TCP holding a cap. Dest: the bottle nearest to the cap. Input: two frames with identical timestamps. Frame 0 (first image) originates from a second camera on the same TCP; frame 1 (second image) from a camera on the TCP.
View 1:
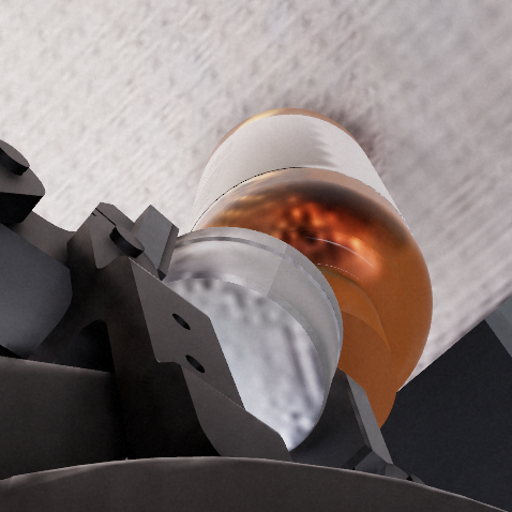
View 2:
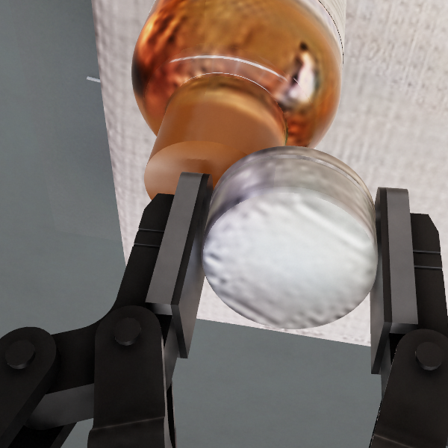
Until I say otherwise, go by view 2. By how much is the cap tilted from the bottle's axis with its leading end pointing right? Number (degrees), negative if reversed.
0
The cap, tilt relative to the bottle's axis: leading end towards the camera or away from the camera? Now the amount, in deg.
Away, 14°
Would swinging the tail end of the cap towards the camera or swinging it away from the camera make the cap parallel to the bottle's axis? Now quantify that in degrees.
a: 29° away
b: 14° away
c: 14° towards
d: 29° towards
b
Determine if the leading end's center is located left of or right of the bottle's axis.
Right
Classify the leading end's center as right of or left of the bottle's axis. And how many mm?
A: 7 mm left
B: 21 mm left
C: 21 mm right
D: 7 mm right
C
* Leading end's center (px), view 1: (233, 327)
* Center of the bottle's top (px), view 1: (310, 387)
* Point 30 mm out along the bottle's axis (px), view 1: (325, 463)
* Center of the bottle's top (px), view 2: (210, 190)
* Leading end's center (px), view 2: (292, 217)
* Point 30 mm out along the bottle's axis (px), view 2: (182, 289)
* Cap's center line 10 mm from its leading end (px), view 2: (289, 242)
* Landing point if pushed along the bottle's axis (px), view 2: (294, 202)
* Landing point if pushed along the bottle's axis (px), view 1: (233, 317)
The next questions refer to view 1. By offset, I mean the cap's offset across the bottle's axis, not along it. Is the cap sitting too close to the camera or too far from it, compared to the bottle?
Too close
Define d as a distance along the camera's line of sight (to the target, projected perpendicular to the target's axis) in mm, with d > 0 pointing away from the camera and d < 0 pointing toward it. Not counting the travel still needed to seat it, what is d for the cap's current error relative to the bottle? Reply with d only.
-17
